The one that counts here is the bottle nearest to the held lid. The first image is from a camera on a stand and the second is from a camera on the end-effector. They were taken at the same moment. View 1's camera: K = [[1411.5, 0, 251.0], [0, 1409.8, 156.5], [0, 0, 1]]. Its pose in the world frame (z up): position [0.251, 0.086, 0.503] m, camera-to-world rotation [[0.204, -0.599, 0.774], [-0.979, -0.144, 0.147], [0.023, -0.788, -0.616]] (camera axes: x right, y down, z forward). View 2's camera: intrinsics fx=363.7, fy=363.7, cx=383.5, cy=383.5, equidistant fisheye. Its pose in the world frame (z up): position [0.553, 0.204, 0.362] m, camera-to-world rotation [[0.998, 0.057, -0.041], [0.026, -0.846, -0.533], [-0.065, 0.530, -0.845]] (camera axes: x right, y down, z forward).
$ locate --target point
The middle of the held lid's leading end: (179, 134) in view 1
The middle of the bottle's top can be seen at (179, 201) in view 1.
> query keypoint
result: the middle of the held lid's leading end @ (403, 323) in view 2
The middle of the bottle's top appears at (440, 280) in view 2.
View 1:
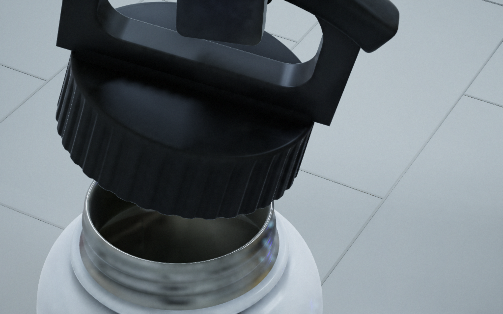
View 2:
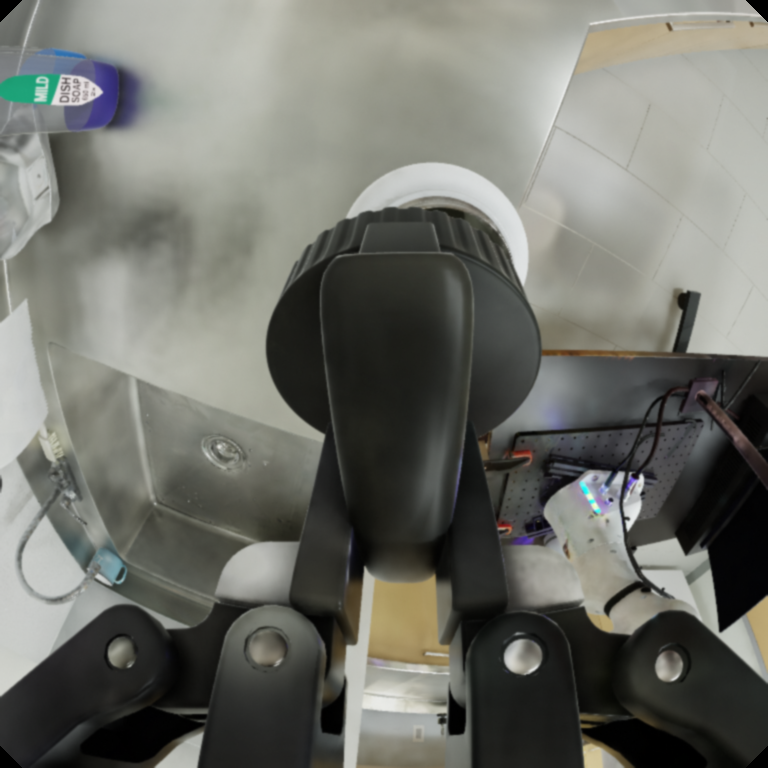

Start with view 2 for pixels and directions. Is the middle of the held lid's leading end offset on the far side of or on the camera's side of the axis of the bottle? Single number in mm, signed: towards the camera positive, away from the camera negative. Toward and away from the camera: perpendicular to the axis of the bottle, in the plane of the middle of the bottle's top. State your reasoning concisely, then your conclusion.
View 2: leading end at (403, 323), bottle at (440, 280)
View 1: leading end at (179, 134), bottle at (179, 201)
Let g be the gap along the axis, d the offset away from view 2's camera, and s the offset to the right in view 2
s ≈ -13.3 mm
In view 2 it looks 8.8 mm out along the axis: 0.28 g + 0.94 d + 0.17 s = 8.8
In view 1 it looks 18.5 mm out along the axis: 0.77 g - 0.05 d + 0.64 s = 18.5
Solving: g = 35.2 mm, d = 1.3 mm
Answer: -1.3
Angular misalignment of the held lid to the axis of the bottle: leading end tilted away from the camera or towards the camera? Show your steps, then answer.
If it were straight, the held lid would be seen about 22° from end-on
It's seen about 35° from end-on
Its rear end leans 35 - 22 = 13° away from the camera, so its leading end points towards the camera
Answer: towards
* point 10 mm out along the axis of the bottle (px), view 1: (179, 175)
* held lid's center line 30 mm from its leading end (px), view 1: (203, 48)
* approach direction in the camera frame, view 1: [-0.02, 0.79, 0.62]
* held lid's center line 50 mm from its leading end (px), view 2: (400, 479)
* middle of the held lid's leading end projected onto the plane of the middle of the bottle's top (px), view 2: (405, 287)
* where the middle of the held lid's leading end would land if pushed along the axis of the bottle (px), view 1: (180, 230)
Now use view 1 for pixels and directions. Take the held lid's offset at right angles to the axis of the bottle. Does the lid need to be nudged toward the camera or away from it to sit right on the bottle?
Away from it
